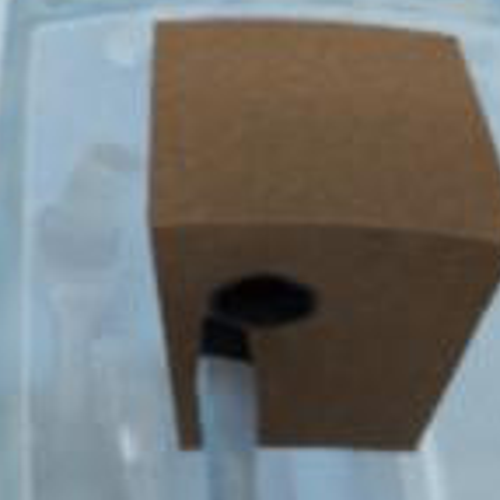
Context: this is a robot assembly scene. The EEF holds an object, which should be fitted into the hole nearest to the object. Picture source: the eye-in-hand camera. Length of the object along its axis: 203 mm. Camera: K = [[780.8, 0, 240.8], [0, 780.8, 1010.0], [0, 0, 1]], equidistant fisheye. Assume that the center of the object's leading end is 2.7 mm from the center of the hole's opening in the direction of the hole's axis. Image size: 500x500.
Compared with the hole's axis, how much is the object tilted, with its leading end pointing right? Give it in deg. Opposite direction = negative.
0
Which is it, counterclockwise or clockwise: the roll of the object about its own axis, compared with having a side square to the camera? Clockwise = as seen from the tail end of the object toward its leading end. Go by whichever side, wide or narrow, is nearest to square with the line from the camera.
clockwise
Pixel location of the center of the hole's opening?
(264, 303)
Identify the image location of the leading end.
(223, 322)
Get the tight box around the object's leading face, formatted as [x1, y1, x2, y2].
[199, 315, 247, 329]
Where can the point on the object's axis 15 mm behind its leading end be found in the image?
(229, 430)
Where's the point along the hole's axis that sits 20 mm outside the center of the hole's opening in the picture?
(273, 445)
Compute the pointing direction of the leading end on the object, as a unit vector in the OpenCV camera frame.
[-0.04, -0.97, -0.23]
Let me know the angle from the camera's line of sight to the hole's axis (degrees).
51°
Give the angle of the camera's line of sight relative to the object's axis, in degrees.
53°
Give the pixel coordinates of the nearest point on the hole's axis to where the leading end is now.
(265, 320)
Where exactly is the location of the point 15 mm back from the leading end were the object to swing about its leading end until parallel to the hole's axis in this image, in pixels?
(227, 429)
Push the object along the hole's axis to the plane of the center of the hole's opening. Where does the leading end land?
(222, 306)
